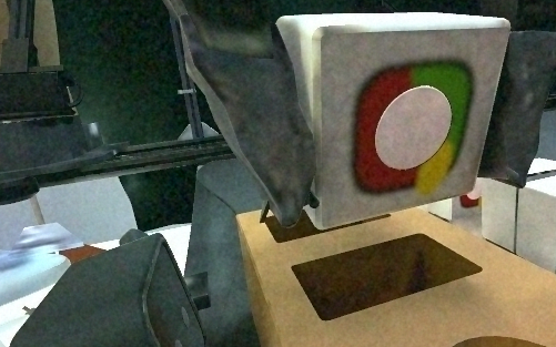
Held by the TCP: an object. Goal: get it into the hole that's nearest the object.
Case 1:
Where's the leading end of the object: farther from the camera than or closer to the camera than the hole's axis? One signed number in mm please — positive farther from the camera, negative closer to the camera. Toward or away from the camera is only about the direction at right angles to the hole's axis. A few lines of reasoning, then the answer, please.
Leading end at (376, 188), hole at (381, 268)
Gap along the axis ≈ 20.6 mm
Pushed straight in, it lands at (381, 268)
Its miss has a component of 0.3 px closer to the camera
Scale that way ≈ 2.14 px/mm
Offset = 0.3 / 2.14 = 0.1 mm
Answer: -0.1

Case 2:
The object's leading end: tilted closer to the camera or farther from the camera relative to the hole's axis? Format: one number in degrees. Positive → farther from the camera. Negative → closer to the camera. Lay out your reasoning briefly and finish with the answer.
If it were straight, the object would be seen about 73° from end-on
It's seen about 59° from end-on
Its rear end leans 73 - 59 = 14° closer to the camera, so its leading end points farther from the camera
Answer: +14

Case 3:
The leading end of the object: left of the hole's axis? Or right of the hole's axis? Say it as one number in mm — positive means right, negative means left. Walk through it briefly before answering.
Leading end at (376, 188), hole at (381, 268)
Gap along the axis ≈ 20.6 mm
Pushed straight in, it lands at (381, 268)
Its miss has a component of 0.4 px left
Scale that way ≈ 4.17 px/mm
Offset = 0.4 / 4.17 = 0.1 mm
Answer: -0.1

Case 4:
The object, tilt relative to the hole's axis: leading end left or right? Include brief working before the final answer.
Leading end at (376, 188)
30 mm back along its center line: (387, 52)
If it were straight, that would be at (368, 52)
The difference has a component of 17.8 px right
At about 5.14 px/mm, that's 17.8 / 5.14 = 3.5 mm
Its rear end leans asin(3.5 / 30) = 7° that way, so its leading end points left
Answer: Left

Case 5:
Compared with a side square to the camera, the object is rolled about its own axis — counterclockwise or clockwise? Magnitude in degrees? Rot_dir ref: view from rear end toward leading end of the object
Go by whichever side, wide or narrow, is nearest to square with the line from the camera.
31° counterclockwise

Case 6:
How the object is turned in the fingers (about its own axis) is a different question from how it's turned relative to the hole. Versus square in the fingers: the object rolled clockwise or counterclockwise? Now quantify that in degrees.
3° counterclockwise

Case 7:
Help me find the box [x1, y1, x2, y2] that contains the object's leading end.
[285, 156, 476, 234]

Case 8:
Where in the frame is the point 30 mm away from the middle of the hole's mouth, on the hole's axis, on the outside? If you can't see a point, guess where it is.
(374, 148)
